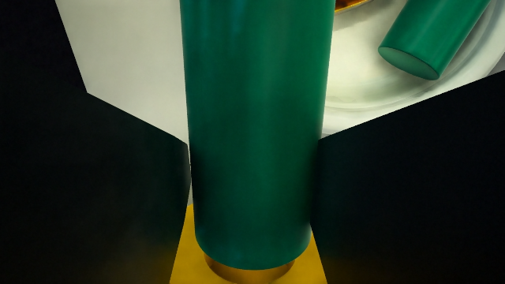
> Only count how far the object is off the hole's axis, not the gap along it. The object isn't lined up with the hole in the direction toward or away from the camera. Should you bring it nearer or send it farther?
Farther
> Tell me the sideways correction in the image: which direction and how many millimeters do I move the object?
Left, 0.8 mm
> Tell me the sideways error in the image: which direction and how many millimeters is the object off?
Right, 0.8 mm
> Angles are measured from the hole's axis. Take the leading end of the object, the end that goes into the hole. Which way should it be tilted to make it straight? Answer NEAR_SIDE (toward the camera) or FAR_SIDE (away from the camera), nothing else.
FAR_SIDE
